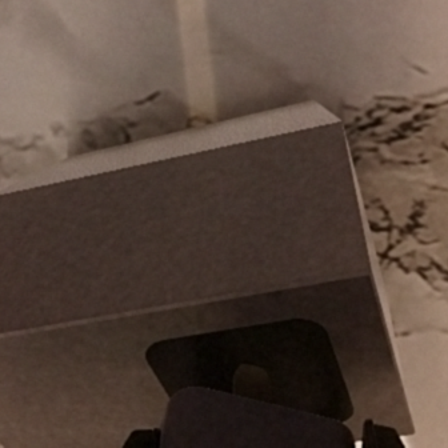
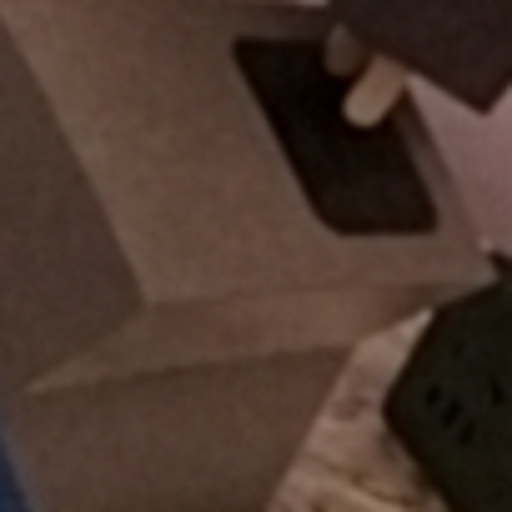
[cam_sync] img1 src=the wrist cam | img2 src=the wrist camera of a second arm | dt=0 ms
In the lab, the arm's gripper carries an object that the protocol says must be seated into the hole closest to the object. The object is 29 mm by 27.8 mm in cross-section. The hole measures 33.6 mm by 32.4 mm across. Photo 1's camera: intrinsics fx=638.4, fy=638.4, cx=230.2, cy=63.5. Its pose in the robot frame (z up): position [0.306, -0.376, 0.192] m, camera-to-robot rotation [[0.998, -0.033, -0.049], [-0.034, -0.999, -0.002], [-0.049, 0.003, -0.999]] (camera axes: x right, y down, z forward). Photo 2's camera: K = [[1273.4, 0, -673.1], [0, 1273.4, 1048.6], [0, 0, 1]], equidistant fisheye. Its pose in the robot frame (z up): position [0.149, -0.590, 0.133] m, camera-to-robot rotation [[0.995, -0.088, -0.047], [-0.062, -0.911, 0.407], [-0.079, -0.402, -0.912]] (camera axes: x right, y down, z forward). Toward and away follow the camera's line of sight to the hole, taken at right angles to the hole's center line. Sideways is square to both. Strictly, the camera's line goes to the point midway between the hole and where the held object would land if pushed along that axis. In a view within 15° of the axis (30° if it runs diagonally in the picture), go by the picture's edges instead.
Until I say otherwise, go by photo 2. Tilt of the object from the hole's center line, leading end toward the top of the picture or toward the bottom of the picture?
Down

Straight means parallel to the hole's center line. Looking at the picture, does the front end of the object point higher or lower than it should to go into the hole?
lower

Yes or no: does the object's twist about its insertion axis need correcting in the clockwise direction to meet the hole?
No

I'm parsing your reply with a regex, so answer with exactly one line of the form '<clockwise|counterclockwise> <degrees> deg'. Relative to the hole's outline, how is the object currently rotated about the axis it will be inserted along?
clockwise 32 deg

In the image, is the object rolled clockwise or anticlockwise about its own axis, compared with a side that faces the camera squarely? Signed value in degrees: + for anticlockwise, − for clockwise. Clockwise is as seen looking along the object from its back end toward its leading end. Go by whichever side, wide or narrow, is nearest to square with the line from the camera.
30
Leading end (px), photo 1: (241, 398)
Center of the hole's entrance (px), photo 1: (253, 385)
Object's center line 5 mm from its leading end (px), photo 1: (241, 421)
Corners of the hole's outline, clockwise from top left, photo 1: (136, 344), (320, 314), (358, 421), (197, 443)
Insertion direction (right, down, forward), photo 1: [0.02, -0.54, 0.84]
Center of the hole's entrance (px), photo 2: (341, 134)
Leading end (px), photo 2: (342, 94)
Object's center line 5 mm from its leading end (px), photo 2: (358, 73)
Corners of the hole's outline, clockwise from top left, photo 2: (220, 35), (353, 45), (447, 233), (323, 236)
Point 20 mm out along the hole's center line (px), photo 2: (421, 80)
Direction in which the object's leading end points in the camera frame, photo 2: [0.04, 0.16, 0.99]
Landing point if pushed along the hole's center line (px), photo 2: (324, 108)
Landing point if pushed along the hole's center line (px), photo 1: (242, 371)

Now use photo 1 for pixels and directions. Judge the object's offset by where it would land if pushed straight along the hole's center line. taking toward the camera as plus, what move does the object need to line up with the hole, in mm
-4 mm
